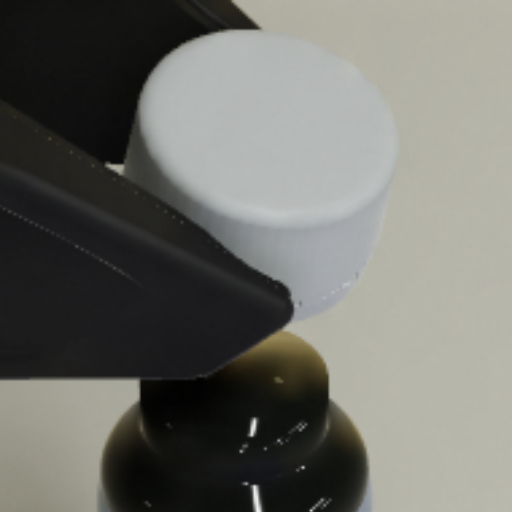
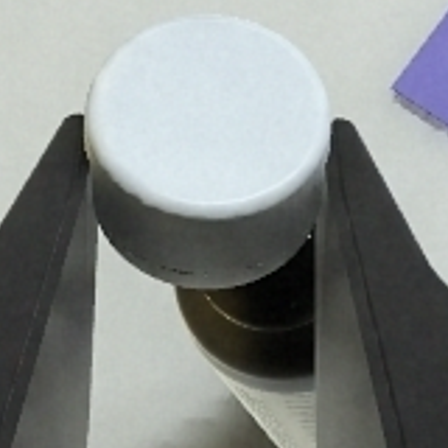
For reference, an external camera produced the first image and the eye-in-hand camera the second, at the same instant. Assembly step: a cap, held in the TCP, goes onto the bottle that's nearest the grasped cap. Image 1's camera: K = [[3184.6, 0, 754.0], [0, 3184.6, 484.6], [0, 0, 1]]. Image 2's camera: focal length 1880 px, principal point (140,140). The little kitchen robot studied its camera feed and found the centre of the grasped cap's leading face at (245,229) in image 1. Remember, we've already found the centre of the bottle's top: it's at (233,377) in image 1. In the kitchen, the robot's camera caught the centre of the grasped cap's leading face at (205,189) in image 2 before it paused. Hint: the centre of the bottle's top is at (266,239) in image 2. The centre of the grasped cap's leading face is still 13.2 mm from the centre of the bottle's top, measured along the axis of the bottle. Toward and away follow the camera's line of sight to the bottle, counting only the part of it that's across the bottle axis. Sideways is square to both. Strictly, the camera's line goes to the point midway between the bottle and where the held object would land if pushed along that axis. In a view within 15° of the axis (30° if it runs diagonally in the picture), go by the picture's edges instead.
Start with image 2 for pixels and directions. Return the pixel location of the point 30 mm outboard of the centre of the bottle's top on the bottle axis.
(202,128)
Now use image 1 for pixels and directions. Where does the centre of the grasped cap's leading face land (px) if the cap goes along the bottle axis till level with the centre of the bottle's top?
(247,354)
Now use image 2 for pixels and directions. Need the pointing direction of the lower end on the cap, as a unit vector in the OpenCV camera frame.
[0.02, 0.54, 0.84]
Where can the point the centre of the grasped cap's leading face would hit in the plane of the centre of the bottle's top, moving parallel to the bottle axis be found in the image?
(233,234)
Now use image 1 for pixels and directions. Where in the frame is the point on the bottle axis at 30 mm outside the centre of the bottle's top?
(229,78)
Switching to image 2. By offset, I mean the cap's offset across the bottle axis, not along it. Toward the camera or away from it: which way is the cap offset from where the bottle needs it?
Away
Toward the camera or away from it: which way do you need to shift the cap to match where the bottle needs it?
Toward
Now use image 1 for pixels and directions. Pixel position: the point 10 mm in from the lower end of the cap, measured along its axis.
(265,149)
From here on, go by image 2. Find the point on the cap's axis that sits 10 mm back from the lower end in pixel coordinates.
(207,130)
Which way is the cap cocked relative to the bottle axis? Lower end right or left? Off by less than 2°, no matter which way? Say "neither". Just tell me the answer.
Left
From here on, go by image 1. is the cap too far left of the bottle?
no
